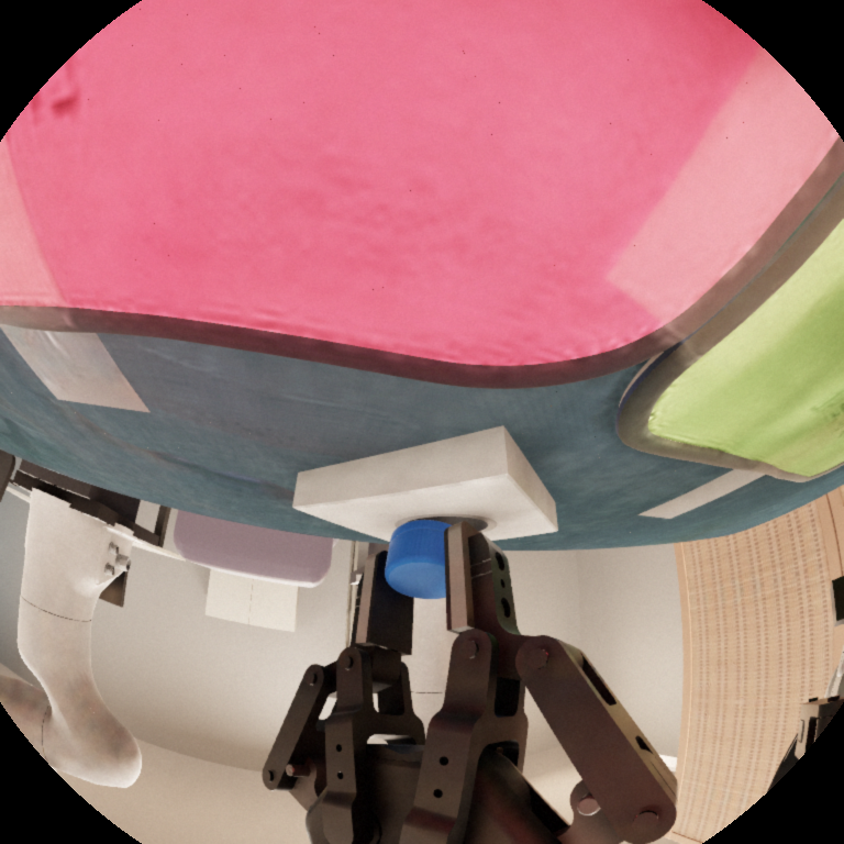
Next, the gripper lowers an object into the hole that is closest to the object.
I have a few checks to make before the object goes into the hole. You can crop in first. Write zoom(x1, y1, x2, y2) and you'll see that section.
zoom(300, 400, 540, 640)
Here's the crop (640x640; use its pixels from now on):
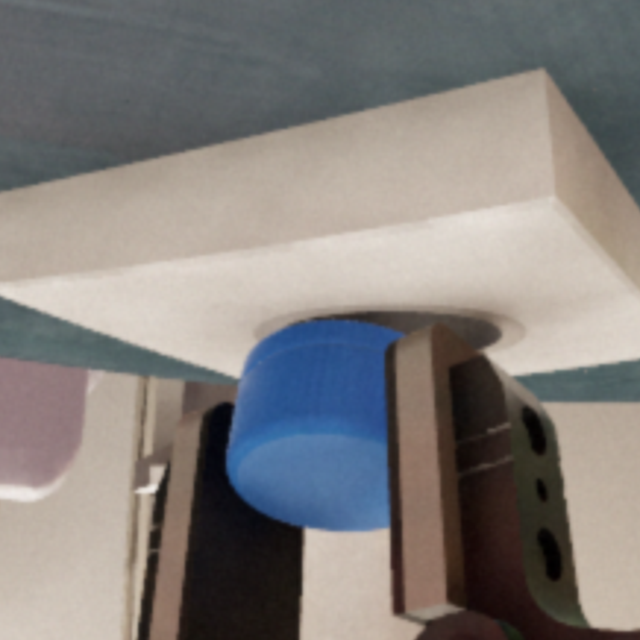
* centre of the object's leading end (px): [346, 384]
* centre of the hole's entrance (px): [389, 338]
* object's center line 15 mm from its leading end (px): [336, 472]
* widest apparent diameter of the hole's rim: 225 px
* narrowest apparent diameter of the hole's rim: 50 px
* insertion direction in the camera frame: [0.02, -0.87, 0.50]
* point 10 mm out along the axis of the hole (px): [389, 405]
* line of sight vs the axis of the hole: 77°
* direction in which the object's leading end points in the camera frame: [0.11, -0.54, 0.83]
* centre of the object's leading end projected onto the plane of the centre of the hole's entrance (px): [347, 335]
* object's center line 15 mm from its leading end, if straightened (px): [344, 488]
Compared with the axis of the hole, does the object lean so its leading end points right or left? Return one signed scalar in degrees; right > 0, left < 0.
4
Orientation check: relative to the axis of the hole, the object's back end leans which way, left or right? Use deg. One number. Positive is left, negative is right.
4
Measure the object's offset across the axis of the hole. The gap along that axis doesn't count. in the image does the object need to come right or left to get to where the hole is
right
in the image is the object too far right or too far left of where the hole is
too far left
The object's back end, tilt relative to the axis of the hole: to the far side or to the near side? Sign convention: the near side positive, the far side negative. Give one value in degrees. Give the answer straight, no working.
27
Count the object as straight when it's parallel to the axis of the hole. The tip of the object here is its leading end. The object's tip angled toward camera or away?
away
